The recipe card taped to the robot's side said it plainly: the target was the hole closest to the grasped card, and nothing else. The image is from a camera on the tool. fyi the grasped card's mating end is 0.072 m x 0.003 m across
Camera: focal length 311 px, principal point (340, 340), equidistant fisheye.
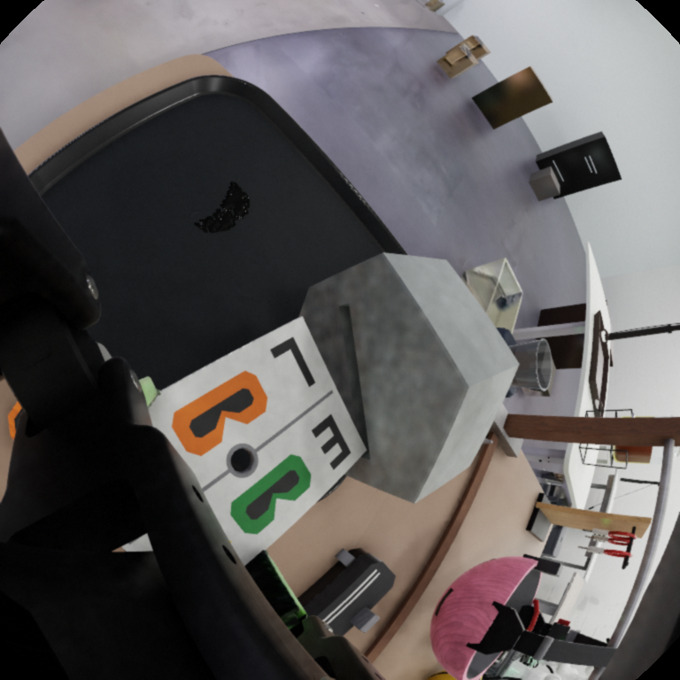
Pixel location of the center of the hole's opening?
(355, 384)

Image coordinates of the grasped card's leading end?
(334, 388)

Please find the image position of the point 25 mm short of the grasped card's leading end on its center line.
(296, 417)

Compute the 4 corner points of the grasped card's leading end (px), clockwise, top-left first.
(299, 318), (303, 316), (367, 449), (362, 449)

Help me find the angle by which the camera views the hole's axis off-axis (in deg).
54°

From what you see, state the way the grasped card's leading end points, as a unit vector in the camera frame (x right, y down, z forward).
[0.61, -0.40, 0.68]

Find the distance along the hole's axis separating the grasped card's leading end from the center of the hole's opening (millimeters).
12 mm

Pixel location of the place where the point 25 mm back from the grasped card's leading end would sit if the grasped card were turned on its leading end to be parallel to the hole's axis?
(285, 399)

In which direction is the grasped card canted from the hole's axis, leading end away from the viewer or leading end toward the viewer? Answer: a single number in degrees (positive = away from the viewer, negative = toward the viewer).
8

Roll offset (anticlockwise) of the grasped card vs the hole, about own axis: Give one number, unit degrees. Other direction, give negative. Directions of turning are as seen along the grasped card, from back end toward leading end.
3

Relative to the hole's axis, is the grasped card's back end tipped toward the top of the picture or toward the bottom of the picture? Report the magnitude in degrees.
down, 20°

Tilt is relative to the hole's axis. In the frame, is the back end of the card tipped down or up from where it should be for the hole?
down
